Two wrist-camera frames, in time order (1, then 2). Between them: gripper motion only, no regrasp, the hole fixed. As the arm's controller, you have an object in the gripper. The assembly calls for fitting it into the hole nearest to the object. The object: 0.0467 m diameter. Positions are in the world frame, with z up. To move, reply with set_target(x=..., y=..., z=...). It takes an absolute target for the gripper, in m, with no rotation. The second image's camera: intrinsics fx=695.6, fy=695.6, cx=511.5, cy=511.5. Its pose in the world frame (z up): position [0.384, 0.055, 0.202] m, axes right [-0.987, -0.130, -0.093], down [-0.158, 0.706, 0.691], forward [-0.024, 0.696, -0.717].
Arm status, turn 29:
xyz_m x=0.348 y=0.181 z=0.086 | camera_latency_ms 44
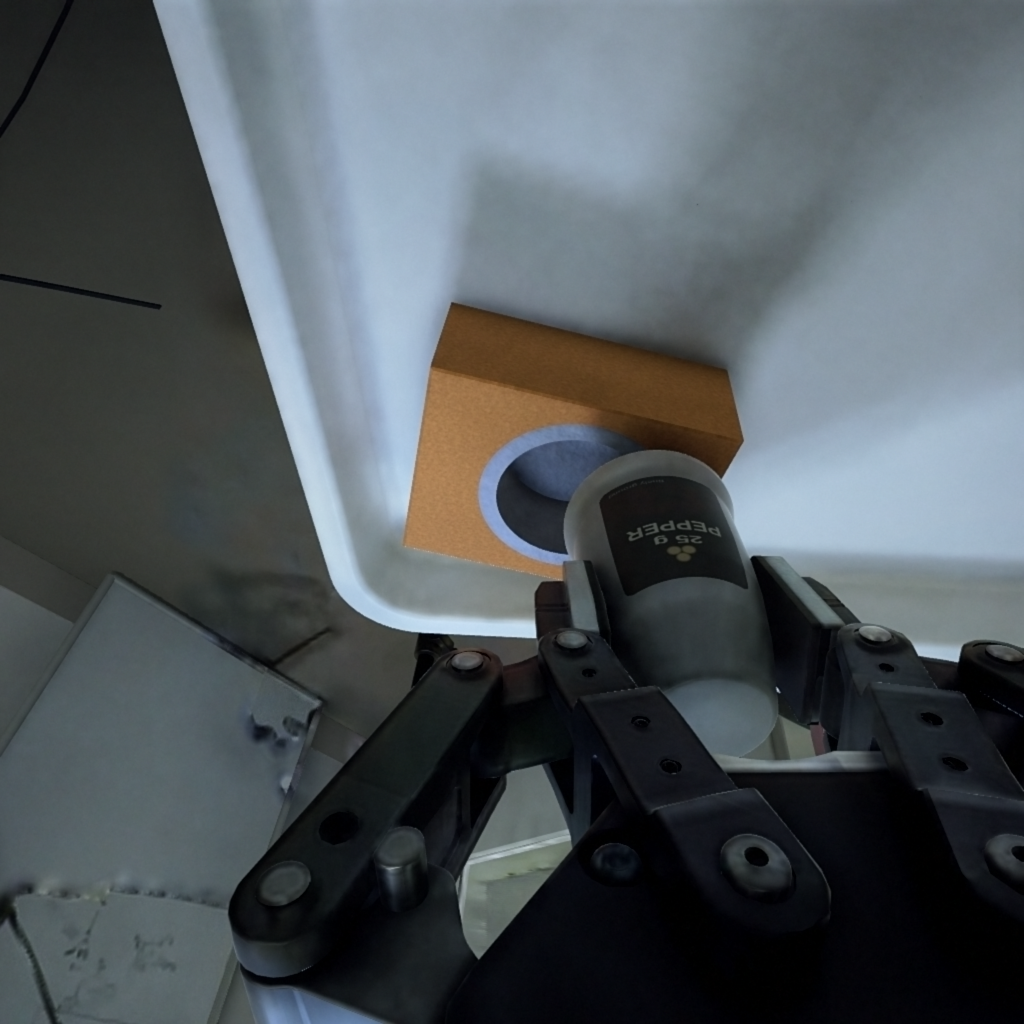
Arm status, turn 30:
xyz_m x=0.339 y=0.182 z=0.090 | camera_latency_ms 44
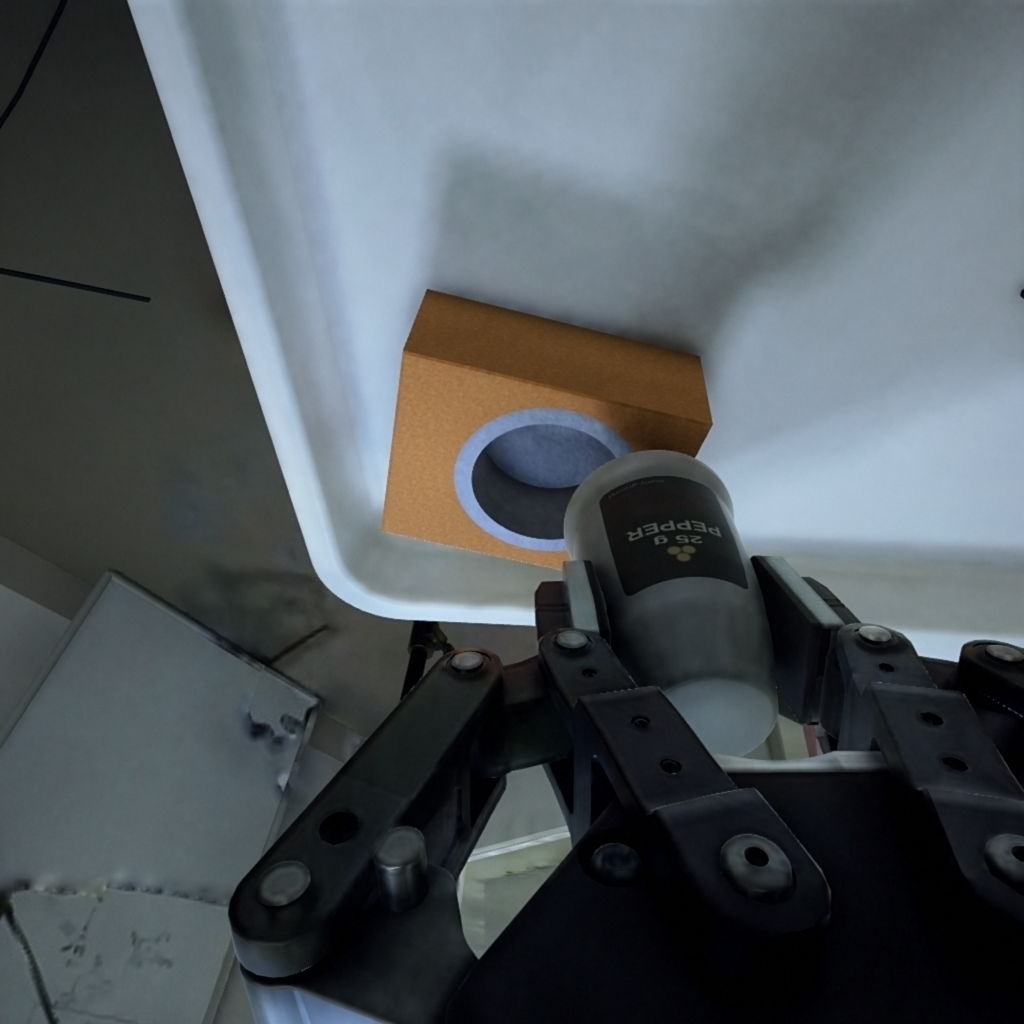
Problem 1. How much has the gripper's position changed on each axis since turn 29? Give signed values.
x=-0.009 y=0.001 z=0.004

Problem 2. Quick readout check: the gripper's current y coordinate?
0.182

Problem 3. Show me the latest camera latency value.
44 ms
